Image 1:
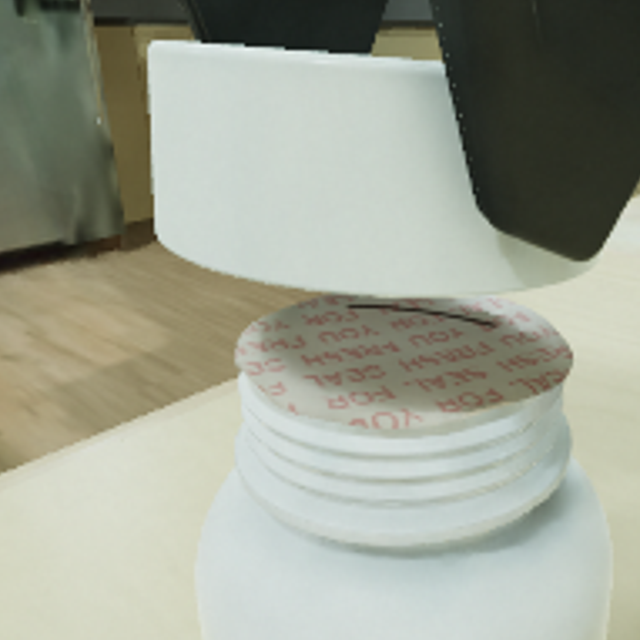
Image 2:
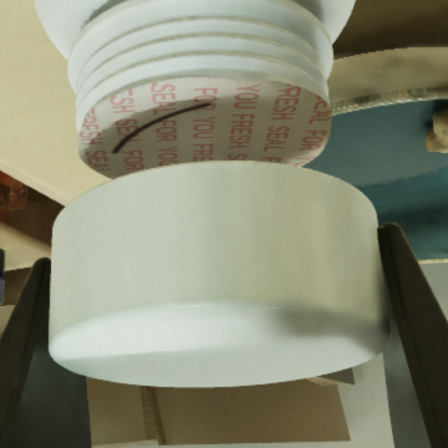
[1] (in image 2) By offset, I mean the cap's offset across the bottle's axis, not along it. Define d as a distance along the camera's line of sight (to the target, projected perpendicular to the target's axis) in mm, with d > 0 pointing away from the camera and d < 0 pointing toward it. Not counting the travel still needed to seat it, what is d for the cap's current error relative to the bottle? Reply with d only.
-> 2
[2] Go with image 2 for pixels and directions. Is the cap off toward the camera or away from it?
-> away
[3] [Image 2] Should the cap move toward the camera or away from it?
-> toward
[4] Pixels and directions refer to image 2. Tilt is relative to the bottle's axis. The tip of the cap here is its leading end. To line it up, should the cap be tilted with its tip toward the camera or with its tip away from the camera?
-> Tilt it 5° with its tip toward the camera.
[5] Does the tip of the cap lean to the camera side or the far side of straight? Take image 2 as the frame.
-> It leans to the far side, by 5°.
